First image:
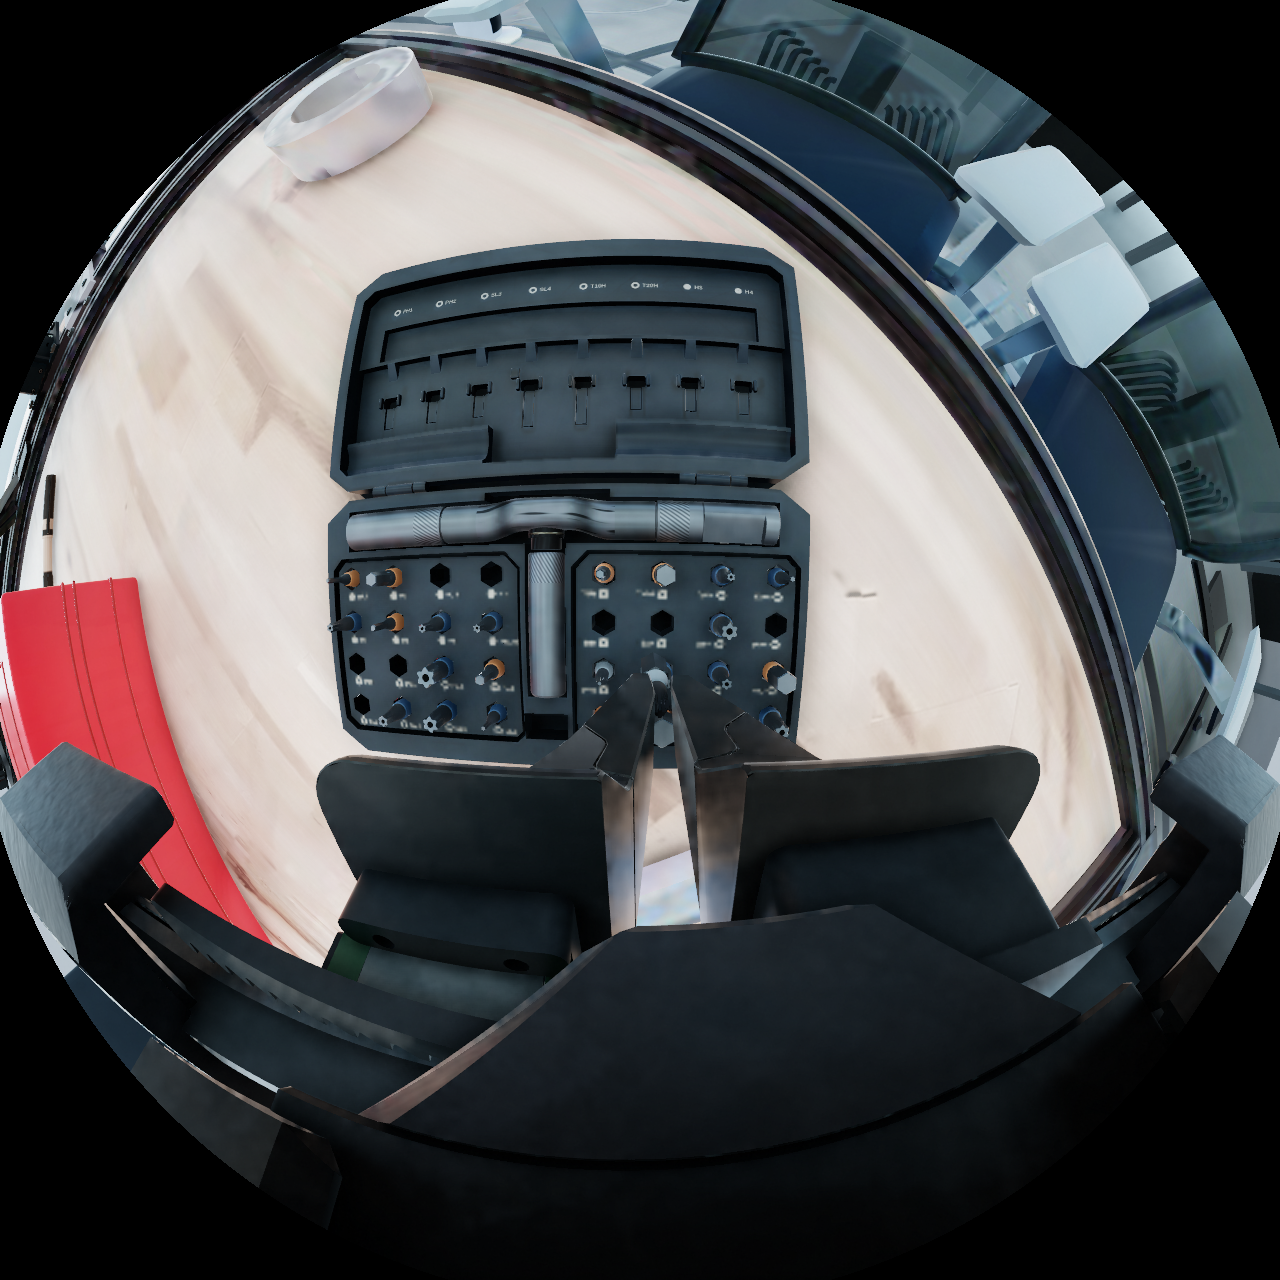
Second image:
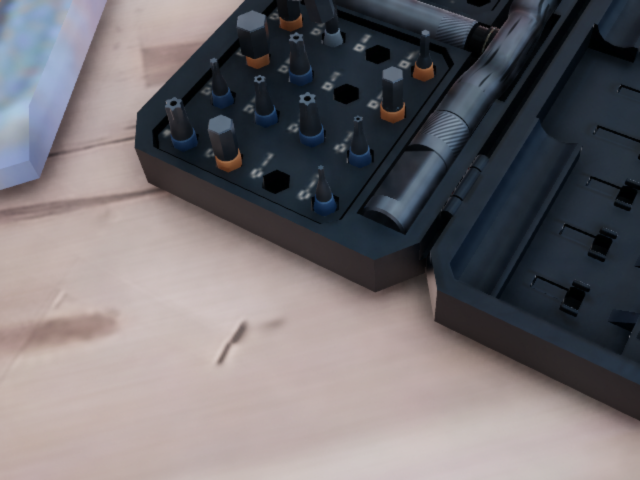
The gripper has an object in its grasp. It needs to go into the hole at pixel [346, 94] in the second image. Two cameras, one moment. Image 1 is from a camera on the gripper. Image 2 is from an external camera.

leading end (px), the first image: (652, 664)
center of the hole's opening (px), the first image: (662, 623)
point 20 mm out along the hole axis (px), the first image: (666, 633)
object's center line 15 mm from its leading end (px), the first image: (656, 690)
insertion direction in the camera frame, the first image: [0.00, -0.16, 0.99]
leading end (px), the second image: (323, 16)
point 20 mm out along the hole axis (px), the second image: (342, 39)
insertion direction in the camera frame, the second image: [0.07, 0.57, 0.82]
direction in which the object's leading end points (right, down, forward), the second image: [0.26, 0.61, 0.75]
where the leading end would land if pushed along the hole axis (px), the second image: (328, 77)
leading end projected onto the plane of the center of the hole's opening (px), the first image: (650, 648)
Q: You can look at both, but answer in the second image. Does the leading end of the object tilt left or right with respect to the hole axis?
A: right
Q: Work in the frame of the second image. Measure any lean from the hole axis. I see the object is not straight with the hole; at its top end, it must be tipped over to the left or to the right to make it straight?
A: It must be tipped to the right.
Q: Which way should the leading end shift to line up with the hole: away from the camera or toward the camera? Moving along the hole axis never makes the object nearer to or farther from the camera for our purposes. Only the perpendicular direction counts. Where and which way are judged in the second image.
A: toward
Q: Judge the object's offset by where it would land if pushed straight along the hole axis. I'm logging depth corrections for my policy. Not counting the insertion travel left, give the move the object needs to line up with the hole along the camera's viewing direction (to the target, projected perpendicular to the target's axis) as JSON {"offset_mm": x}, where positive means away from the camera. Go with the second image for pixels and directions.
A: {"offset_mm": -7}
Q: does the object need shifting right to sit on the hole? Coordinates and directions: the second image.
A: yes
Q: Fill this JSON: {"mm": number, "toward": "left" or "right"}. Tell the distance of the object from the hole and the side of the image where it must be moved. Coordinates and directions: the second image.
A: {"mm": 5, "toward": "right"}
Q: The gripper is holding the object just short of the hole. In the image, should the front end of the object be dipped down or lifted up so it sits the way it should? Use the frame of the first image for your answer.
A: down
